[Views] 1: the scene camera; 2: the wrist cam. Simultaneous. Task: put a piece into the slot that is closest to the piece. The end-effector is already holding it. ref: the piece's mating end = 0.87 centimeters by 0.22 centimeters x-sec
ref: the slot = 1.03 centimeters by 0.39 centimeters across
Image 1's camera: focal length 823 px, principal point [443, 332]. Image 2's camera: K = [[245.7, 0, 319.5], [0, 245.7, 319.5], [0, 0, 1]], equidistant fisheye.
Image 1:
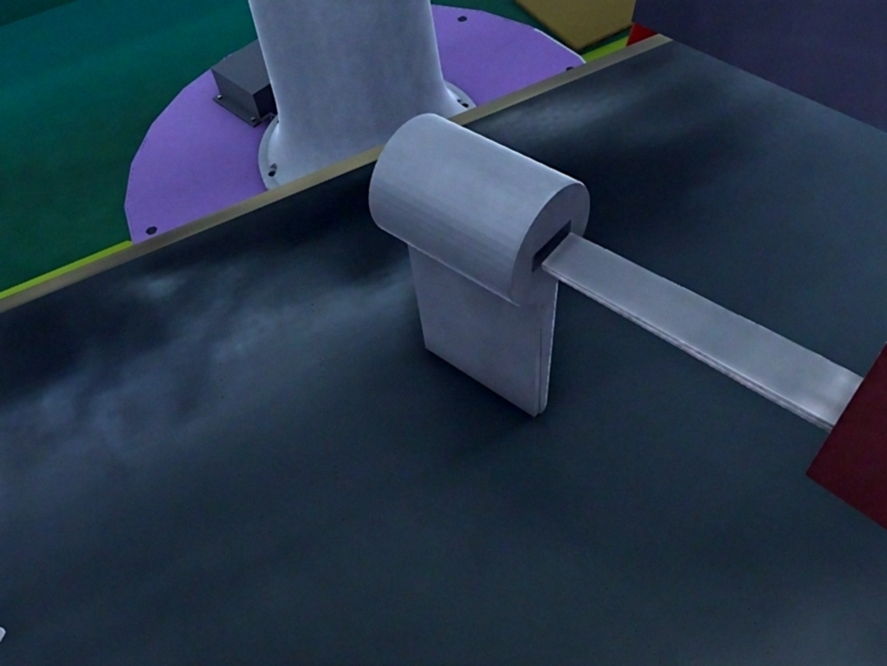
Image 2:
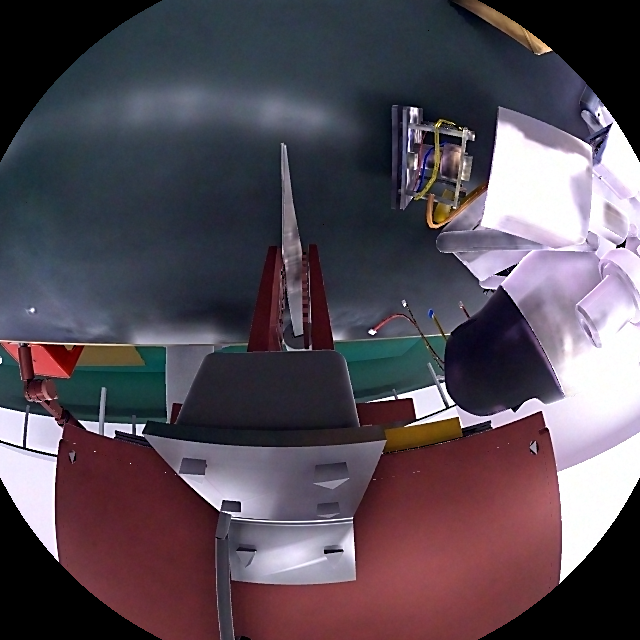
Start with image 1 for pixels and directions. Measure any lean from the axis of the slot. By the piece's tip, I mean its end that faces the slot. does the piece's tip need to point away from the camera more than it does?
no
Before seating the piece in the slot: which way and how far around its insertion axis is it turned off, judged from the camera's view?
counterclockwise 11°
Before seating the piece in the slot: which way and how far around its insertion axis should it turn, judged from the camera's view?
clockwise 11°
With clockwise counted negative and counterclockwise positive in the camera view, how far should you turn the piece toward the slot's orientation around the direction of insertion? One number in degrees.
-11°
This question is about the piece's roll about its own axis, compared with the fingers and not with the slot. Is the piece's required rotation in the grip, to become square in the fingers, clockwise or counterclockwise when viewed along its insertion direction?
Clockwise
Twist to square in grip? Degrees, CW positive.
+19°
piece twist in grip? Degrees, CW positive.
-19°
